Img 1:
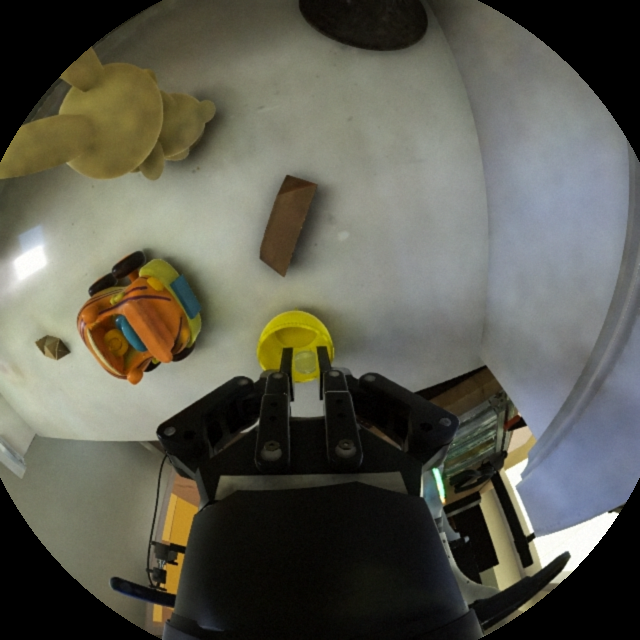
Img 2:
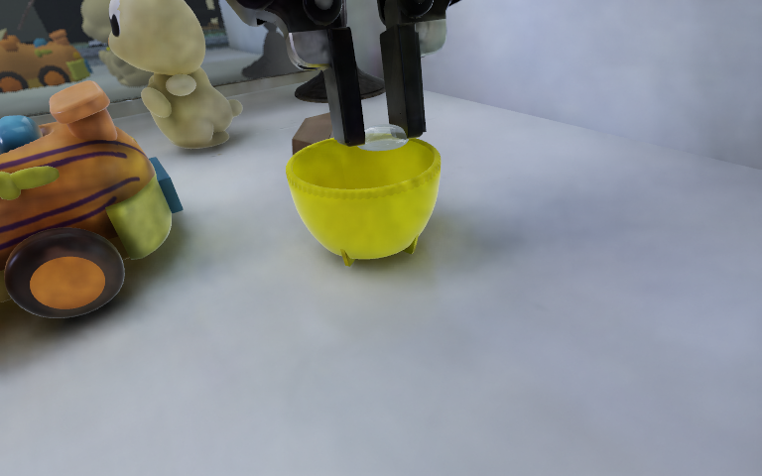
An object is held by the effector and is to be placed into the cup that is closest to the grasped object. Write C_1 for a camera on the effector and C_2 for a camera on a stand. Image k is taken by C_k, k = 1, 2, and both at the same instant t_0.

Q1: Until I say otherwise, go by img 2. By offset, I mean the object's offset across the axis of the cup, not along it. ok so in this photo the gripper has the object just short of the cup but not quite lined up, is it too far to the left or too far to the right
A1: too far to the right
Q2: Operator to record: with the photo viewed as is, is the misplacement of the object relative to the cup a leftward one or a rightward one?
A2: Rightward
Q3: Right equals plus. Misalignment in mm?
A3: 7.7 mm
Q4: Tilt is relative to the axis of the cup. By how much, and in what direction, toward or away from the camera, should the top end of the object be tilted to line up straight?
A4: 6° toward the camera
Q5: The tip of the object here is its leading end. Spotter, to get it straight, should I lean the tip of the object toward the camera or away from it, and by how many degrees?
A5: Away from the camera, 6°
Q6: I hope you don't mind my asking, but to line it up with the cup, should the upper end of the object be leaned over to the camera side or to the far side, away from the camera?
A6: Camera side
